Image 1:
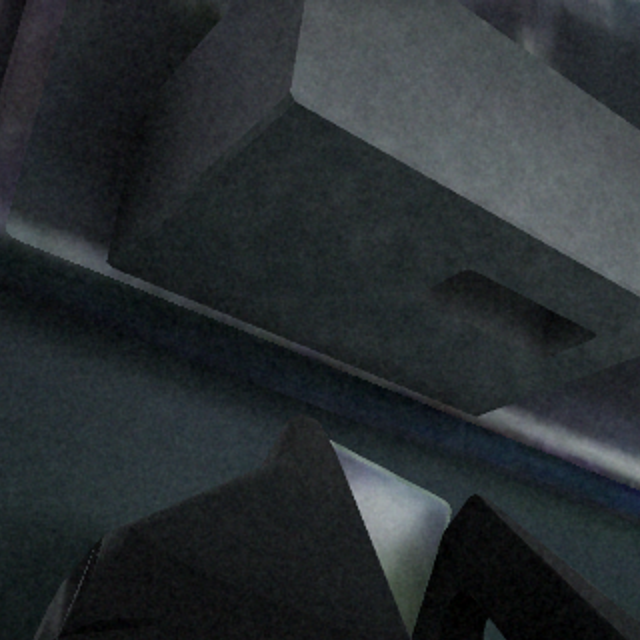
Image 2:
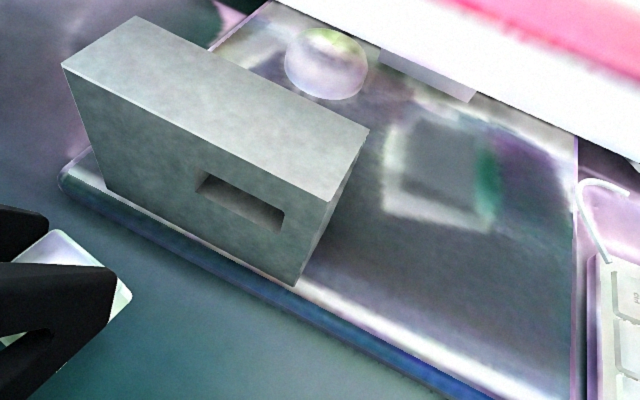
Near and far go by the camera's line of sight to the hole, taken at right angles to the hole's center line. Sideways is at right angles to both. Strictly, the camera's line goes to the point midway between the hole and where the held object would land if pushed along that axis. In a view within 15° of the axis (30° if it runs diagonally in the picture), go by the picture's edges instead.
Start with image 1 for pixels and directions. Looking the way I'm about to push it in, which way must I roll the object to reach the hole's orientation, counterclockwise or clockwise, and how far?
Clockwise, 6.1°.

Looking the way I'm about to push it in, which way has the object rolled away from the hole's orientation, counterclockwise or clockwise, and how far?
Counterclockwise, 6.1°.

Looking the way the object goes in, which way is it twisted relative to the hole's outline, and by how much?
Counterclockwise, 6.1°

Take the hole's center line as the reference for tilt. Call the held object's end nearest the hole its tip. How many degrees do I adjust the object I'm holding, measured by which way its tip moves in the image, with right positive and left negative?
-11.6°

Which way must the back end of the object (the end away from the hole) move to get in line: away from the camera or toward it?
Away from the camera

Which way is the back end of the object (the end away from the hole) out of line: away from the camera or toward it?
Toward it

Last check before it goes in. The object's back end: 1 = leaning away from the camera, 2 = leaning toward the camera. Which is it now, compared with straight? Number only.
2

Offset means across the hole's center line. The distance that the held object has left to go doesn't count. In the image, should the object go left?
No

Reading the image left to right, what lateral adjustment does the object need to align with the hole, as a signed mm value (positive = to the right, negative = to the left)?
+18 mm

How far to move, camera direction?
10 mm away from the camera.
